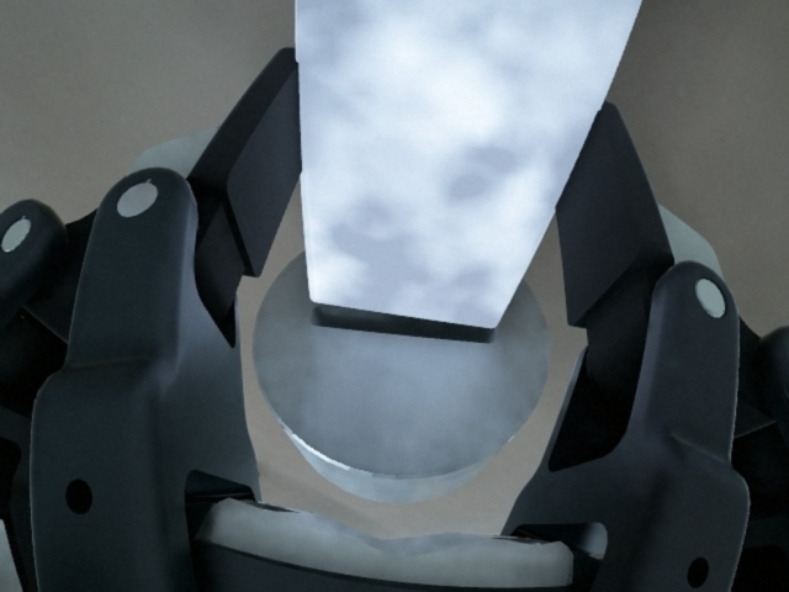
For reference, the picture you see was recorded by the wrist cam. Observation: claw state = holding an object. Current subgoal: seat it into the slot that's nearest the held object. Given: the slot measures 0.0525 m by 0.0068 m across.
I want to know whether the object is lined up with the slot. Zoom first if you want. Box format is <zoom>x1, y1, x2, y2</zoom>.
<zoom>110, 0, 590, 480</zoom>
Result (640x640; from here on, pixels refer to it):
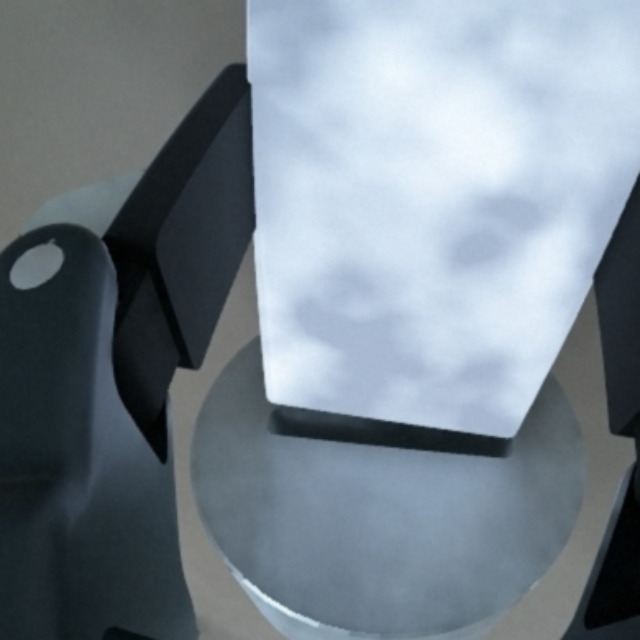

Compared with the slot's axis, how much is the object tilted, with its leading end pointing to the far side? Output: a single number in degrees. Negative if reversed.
-1.4

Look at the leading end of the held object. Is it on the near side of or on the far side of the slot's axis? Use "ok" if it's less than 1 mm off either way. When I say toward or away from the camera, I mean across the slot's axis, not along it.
far side

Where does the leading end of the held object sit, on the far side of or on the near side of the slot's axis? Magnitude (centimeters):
0.2 cm to the far side

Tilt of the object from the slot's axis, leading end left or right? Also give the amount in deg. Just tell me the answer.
5.0° left

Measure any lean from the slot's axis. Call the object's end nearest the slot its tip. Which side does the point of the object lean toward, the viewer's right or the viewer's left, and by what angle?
The viewer's left, 5.0°

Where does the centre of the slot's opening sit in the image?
[389, 433]

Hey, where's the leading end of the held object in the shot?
[392, 413]

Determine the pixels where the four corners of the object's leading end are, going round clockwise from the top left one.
[271, 383], [513, 419], [514, 442], [265, 405]

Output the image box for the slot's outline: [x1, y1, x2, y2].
[264, 407, 513, 459]

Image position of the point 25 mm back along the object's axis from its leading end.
[410, 327]

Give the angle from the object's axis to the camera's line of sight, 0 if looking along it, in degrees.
36.4

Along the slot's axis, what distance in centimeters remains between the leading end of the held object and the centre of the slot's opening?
0.5 cm

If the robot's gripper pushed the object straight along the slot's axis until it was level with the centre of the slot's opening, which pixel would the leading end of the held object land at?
[391, 425]
